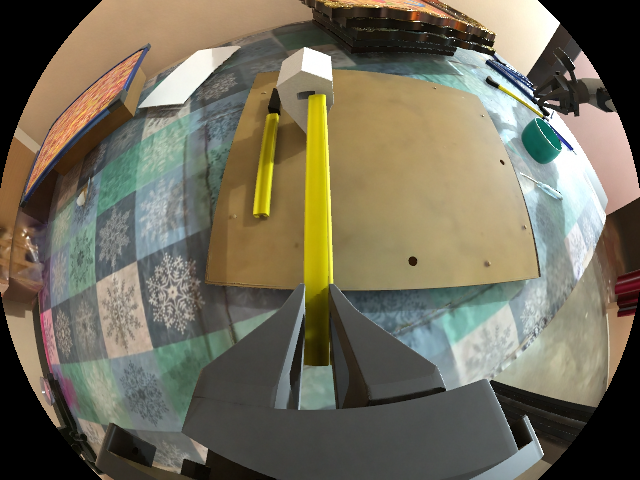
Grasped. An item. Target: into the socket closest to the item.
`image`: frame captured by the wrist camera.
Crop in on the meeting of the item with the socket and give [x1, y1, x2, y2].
[270, 60, 370, 160]
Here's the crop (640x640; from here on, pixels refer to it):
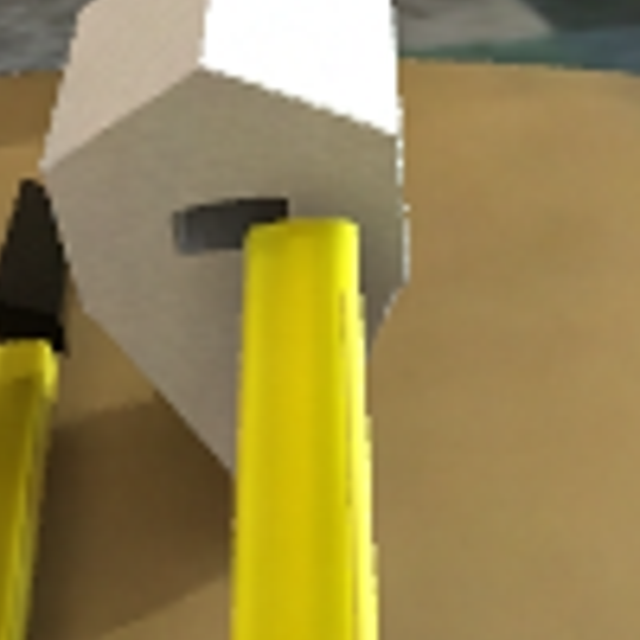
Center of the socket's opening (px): (231, 225)
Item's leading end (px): (301, 239)
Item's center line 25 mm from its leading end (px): (300, 378)
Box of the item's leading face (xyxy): [246, 217, 357, 264]
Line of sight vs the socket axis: 36.3°
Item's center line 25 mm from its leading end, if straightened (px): (298, 370)
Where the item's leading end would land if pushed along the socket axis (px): (301, 227)
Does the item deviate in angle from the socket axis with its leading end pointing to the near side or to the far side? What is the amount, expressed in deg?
3.0° to the near side
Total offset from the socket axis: 8.5 mm
